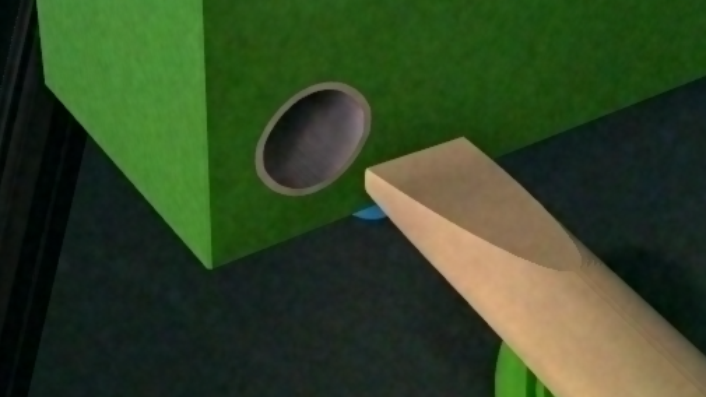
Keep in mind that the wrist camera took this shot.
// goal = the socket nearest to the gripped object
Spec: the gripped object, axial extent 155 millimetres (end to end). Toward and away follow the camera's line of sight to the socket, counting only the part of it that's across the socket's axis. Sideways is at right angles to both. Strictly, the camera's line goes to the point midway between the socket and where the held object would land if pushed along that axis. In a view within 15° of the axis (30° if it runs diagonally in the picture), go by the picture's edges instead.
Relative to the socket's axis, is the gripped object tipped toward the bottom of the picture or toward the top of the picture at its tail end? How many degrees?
down, 4°
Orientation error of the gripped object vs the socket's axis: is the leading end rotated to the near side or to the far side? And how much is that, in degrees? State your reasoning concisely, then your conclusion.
If it were straight, the gripped object would be seen about 49° from end-on
It's seen about 46° from end-on
Its tail end leans 49 - 46 = 3° to the near side, so its leading end points to the far side
Answer: far side, 3°
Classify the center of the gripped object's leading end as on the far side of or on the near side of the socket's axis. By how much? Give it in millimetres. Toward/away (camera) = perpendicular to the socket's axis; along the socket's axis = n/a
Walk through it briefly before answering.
Leading end at (413, 161), socket at (314, 139)
Gap along the axis ≈ 13.3 mm
Pushed straight in, it lands at (348, 108)
Its miss has a component of 5.9 px to the far side
Scale that way ≈ 5.81 px/mm
Offset = 5.9 / 5.81 = 1.0 mm
Answer: far side, 1.0 mm
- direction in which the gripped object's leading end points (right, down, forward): [-0.49, -0.42, 0.76]
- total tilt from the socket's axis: 6°
